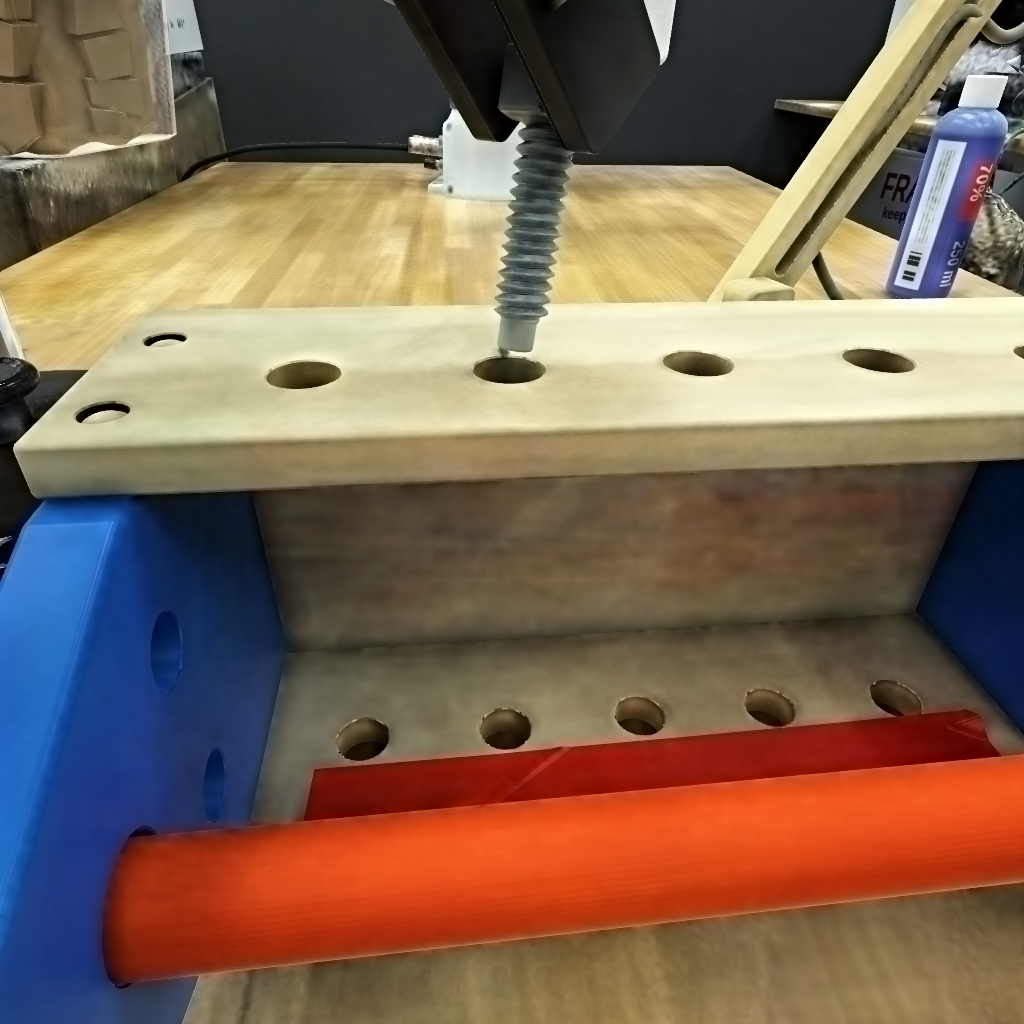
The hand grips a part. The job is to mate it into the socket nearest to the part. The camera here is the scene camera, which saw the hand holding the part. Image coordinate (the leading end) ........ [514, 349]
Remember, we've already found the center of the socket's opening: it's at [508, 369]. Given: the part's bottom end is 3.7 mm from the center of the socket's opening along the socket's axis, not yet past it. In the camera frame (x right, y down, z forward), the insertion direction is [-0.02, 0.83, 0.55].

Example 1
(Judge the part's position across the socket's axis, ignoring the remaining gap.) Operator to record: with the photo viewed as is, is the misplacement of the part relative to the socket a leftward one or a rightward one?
Rightward
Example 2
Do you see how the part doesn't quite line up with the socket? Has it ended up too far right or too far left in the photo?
It's ended up too far right.
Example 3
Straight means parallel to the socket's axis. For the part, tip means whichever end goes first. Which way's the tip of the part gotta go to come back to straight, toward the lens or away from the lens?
Away
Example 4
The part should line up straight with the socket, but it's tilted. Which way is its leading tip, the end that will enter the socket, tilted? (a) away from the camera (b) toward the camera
b
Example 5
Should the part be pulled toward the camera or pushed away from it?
pulled
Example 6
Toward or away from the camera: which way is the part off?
Away from the camera
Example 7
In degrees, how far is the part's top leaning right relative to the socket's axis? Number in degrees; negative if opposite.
8
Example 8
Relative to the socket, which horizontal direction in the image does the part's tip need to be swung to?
Right
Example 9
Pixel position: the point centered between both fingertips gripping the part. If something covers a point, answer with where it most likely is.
[564, 105]
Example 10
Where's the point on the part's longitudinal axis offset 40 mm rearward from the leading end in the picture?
[549, 127]
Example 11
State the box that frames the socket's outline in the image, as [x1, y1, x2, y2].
[473, 356, 543, 383]
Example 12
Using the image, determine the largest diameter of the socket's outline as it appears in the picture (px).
70 px
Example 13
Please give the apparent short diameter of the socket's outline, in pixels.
27 px
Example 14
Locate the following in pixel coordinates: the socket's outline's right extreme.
[544, 369]
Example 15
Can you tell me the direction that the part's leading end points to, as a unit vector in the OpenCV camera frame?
[-0.16, 0.92, 0.37]
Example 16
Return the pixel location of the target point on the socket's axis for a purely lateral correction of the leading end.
[508, 351]
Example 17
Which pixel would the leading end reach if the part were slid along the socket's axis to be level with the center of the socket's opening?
[514, 366]
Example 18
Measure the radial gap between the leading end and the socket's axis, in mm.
1.8 mm
